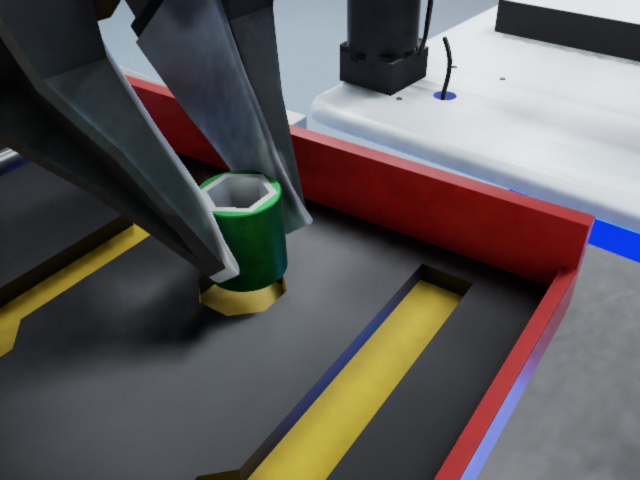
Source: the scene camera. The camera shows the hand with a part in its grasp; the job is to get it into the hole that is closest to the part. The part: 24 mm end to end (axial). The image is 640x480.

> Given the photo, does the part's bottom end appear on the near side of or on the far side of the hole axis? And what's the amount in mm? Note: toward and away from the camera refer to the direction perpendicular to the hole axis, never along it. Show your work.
Leading end at (247, 266), hole at (242, 285)
Gap along the axis ≈ 8.1 mm
Pushed straight in, it lands at (249, 288)
Its miss has a component of 4.4 px to the near side
Scale that way ≈ 2.27 px/mm
Offset = 4.4 / 2.27 = 1.9 mm
=> 1.9 mm to the near side
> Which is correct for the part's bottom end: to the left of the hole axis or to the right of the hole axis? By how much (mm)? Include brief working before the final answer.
Leading end at (247, 266), hole at (242, 285)
Gap along the axis ≈ 8.1 mm
Pushed straight in, it lands at (249, 288)
Its miss has a component of 7.2 px right
Scale that way ≈ 3.57 px/mm
Offset = 7.2 / 3.57 = 2.0 mm
=> 2.0 mm right
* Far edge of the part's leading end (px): (245, 242)
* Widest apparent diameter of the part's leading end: 81 px
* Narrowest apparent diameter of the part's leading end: 50 px
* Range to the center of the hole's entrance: 18.3 cm
